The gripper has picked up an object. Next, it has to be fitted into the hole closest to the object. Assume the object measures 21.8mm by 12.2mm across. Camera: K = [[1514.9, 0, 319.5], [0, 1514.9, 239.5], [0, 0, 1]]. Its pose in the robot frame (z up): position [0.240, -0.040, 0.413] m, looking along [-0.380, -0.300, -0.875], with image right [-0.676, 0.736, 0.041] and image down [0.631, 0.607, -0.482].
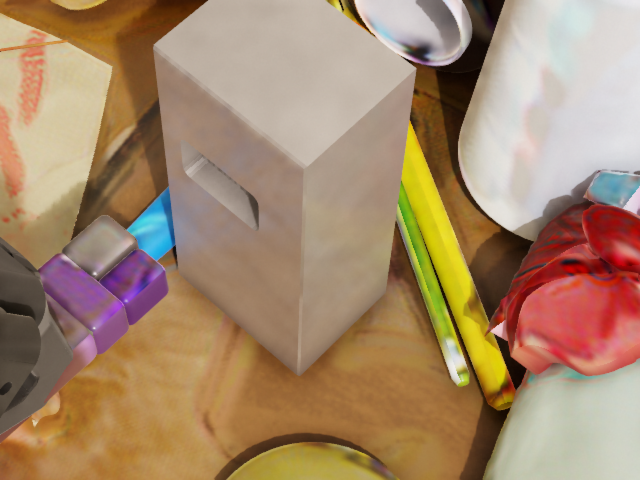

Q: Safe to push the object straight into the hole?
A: No. Turn the object 3° clockwise, as seen from its rear end. Shift the object 2.9 mm farther from the camera. Then push it straight in.
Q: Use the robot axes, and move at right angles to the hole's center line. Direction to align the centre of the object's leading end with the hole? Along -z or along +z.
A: -z
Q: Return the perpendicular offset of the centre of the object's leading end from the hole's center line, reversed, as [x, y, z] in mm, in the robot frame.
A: [0.0, -0.1, -3.2]
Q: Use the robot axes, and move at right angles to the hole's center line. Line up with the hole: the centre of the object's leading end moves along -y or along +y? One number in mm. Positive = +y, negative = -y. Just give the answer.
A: -0.1
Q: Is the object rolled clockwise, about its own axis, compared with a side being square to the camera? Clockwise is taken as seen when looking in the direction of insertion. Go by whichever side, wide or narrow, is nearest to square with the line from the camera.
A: no
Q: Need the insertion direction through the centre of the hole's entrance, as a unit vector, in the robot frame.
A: [-1.00, 0.00, 0.00]
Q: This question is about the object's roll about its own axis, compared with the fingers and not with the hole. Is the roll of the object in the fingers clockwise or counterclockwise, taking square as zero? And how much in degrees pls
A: 0°
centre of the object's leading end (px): (139, 249)
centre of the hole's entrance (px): (219, 185)
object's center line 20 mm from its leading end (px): (74, 306)
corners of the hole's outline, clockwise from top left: (179, 136), (258, 200), (259, 234), (183, 172)
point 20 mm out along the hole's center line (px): (158, 239)
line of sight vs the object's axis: 73°
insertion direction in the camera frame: [0.68, -0.63, 0.38]
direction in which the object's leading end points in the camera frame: [0.67, -0.63, 0.39]
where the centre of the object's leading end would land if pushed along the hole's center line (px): (219, 178)
